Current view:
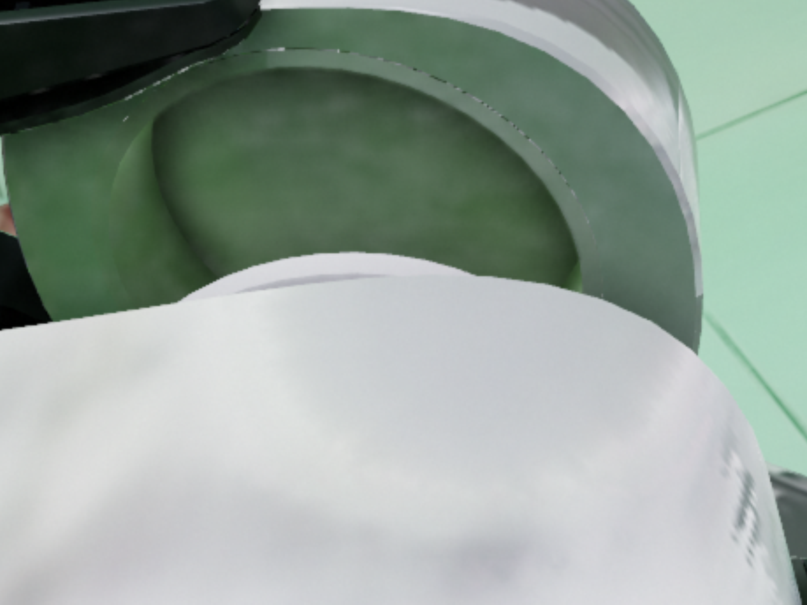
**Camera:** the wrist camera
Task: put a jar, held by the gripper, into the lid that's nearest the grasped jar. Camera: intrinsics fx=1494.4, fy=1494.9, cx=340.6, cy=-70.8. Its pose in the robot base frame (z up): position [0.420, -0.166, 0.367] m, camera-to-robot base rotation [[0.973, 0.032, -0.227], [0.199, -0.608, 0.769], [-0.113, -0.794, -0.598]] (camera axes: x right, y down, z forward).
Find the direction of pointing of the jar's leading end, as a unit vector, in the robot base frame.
[-0.21, 0.97, -0.12]

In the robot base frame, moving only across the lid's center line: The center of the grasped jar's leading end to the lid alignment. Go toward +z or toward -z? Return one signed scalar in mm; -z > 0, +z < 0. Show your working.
Move to the right ≈ -4.5 mm, along [0.96, -0.04, -0.28]
Move further from the camera ≈ -3.3 mm, along [-0.29, -0.14, -0.95]
z: -4.5 × -0.28 + -3.3 × -0.95 = 4.4 mm
Answer: -4.4

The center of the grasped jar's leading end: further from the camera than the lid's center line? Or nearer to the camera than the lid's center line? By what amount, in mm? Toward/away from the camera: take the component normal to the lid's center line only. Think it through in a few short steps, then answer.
Leading end at (351, 438), lid at (337, 270)
Gap along the axis ≈ 12.6 mm
Pushed straight in, it lands at (384, 316)
Its miss has a component of 30.3 px further from the camera
Scale that way ≈ 9.3 px/mm
Offset = 30.3 / 9.3 = 3.3 mm
Answer: 3.3 mm further

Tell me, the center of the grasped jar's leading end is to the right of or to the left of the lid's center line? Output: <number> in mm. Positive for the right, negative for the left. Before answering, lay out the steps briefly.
Leading end at (351, 438), lid at (337, 270)
Gap along the axis ≈ 12.6 mm
Pushed straight in, it lands at (384, 316)
Its miss has a component of 57.6 px to the right
Scale that way ≈ 12.73 px/mm
Offset = 57.6 / 12.73 = 4.5 mm
Answer: 4.5

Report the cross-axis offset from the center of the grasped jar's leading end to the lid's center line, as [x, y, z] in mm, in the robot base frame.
[-3.4, 0.7, 4.4]
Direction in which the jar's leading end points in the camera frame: [0.00, -0.50, 0.86]
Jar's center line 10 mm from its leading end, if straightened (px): (320, 554)
